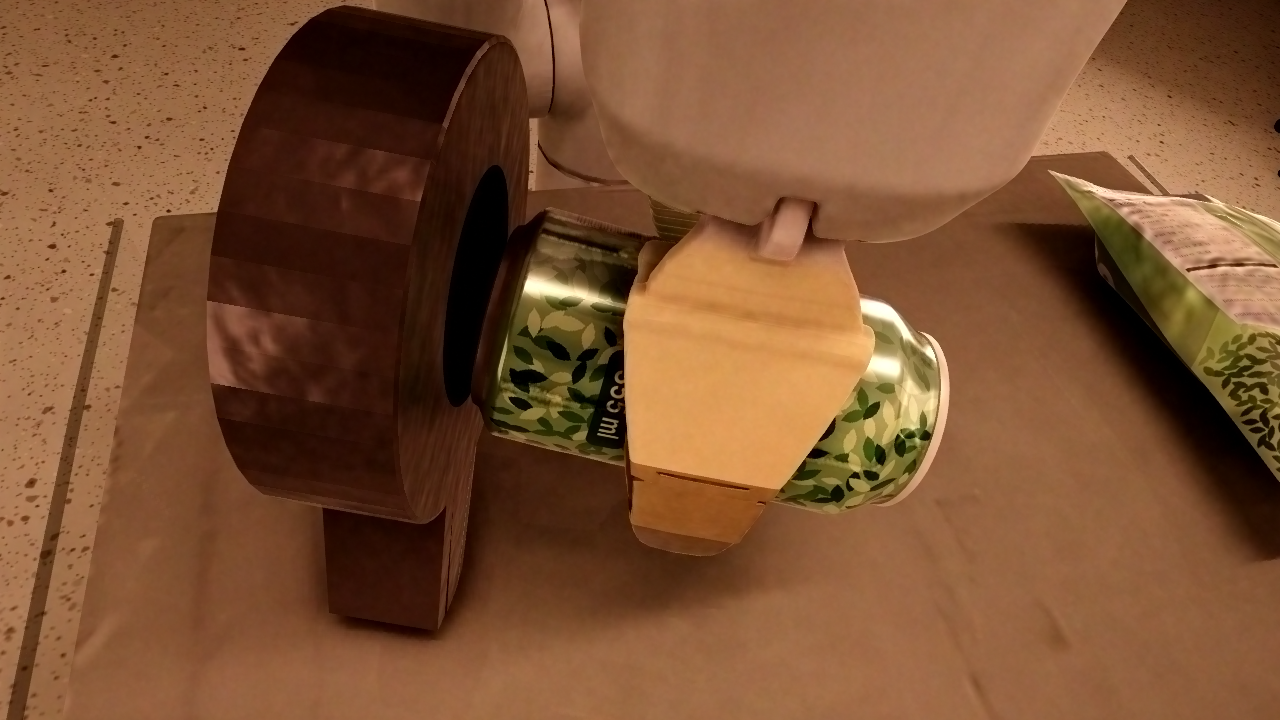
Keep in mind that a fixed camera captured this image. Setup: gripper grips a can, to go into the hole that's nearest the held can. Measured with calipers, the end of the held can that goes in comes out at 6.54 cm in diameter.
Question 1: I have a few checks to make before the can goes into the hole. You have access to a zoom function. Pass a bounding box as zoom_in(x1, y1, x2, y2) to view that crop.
zoom_in(360, 0, 1050, 690)
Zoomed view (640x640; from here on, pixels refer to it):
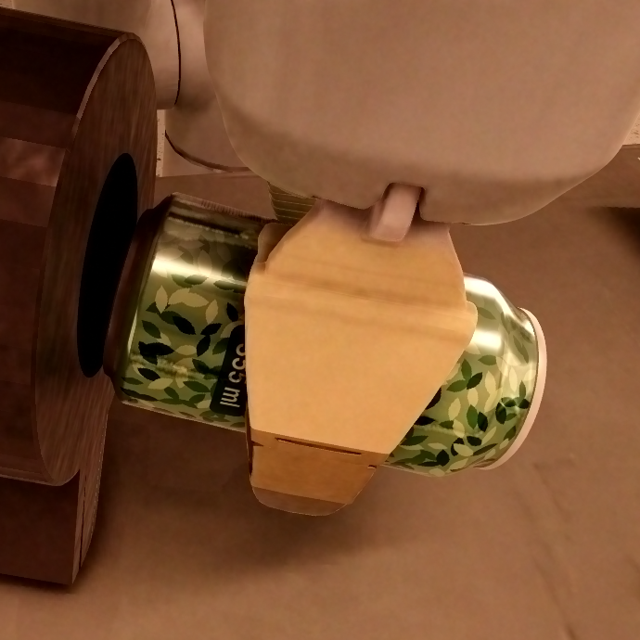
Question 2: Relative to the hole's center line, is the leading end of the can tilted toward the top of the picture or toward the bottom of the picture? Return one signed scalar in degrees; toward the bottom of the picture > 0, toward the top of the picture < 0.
-4
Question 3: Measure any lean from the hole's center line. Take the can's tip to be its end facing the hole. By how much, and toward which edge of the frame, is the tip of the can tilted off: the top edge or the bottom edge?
4° toward the top edge
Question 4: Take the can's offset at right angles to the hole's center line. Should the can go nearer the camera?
Yes
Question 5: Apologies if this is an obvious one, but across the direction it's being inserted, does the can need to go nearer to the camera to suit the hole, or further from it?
nearer
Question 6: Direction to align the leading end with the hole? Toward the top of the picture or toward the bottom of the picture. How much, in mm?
up, 6 mm
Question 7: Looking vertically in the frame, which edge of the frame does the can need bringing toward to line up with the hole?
The top edge
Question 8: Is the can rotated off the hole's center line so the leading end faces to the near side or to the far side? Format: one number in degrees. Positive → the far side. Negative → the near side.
-4
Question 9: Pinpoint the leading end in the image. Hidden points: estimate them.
[125, 291]
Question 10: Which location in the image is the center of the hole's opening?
[111, 267]
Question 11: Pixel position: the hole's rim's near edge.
[84, 260]
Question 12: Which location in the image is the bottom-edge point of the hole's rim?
[92, 377]
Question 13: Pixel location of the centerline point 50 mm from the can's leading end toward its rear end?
[284, 332]
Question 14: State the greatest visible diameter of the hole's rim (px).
227 px
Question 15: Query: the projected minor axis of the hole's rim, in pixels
47 px
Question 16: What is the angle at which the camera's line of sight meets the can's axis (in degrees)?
84 degrees
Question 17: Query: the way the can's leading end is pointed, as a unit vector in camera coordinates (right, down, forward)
[-0.96, -0.25, -0.11]
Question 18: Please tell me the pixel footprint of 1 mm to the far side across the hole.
0.7
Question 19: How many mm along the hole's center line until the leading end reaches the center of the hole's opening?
5 mm
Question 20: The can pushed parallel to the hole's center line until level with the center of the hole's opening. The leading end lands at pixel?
[109, 288]
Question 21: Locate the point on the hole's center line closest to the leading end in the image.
[127, 270]
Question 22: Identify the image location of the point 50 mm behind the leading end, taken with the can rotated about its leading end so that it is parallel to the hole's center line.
[288, 321]
